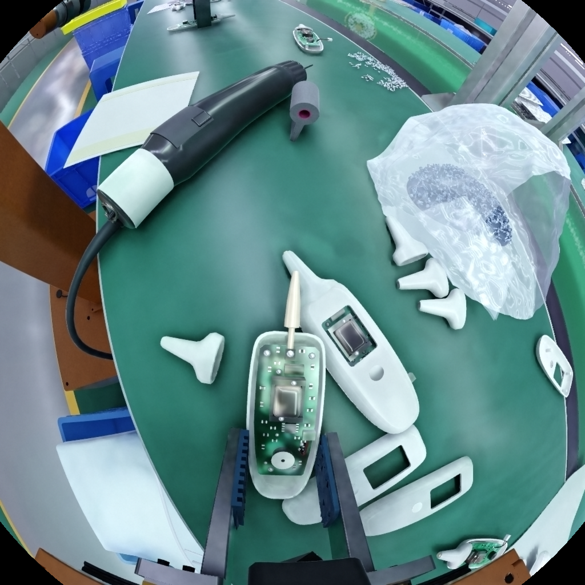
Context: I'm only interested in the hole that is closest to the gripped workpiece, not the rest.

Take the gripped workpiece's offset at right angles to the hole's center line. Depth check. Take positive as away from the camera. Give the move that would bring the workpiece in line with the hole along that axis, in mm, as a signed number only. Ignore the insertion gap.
+3.6
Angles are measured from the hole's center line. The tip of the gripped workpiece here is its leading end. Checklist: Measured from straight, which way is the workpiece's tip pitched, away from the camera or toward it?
The tip is pitched 11° toward the camera.
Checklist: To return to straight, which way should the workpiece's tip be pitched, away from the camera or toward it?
The tip should be pitched 11° away from the camera.
